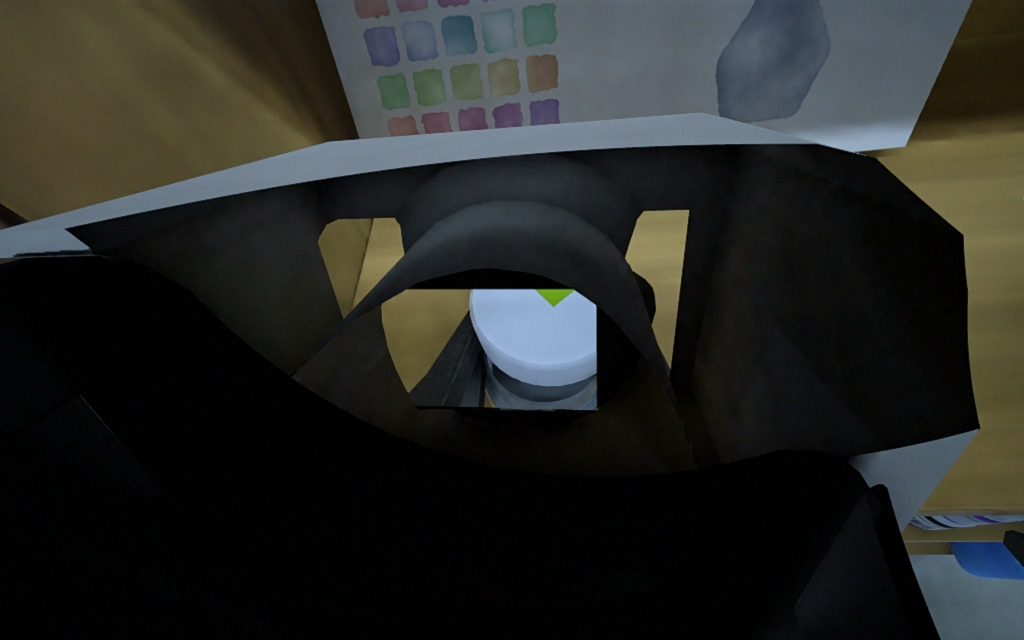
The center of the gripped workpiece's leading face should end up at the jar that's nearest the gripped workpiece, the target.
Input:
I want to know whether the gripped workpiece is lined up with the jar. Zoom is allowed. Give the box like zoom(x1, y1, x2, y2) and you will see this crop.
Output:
zoom(420, 160, 710, 450)
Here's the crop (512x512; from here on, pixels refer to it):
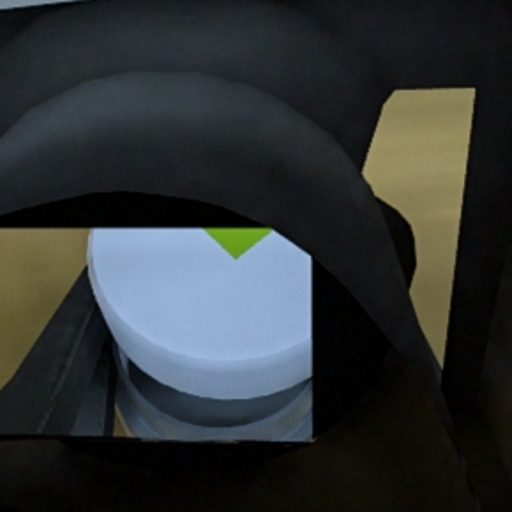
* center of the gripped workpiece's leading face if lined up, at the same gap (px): (216, 300)
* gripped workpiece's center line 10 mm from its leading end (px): (227, 246)
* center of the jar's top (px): (219, 328)
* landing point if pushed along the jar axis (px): (231, 304)
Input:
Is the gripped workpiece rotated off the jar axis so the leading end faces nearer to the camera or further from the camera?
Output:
further
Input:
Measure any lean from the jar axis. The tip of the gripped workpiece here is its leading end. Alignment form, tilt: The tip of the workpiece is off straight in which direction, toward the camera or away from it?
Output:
The tip is off straight by 1.5° away from the camera.
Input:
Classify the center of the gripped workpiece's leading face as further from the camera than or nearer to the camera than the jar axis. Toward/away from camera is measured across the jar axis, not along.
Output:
further
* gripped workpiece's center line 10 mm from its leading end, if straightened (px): (227, 245)
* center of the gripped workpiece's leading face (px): (229, 276)
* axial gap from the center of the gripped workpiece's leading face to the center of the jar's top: 11 mm
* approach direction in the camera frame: [0.12, 0.50, 0.86]
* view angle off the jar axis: 26.7 degrees
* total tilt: 1.5 degrees
